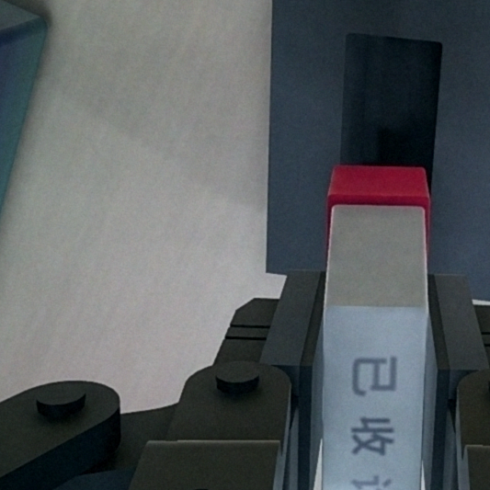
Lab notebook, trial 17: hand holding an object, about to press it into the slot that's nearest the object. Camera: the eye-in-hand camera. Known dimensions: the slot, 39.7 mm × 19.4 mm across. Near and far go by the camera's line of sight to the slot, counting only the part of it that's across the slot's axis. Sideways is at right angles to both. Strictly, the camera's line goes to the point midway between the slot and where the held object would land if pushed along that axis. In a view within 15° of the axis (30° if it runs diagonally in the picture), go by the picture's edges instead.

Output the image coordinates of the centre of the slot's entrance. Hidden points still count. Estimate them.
(388, 133)
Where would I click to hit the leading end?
(377, 259)
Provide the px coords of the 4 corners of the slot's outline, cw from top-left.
(346, 32), (442, 42), (427, 228), (337, 217)
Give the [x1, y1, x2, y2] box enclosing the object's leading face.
[330, 164, 425, 349]
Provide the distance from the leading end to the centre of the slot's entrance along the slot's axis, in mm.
16.7
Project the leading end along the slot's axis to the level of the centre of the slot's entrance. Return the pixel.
(391, 227)
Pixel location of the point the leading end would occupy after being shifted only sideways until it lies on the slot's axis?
(372, 158)
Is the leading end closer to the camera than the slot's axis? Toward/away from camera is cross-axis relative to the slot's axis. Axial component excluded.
no
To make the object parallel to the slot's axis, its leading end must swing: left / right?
right
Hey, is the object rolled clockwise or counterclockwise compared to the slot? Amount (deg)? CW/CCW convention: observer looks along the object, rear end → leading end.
2 degrees counterclockwise
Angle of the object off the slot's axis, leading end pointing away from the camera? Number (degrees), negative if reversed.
9
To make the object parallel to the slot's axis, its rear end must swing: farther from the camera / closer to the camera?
farther
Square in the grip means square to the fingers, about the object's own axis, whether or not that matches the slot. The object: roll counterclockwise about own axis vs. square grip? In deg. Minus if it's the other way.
1
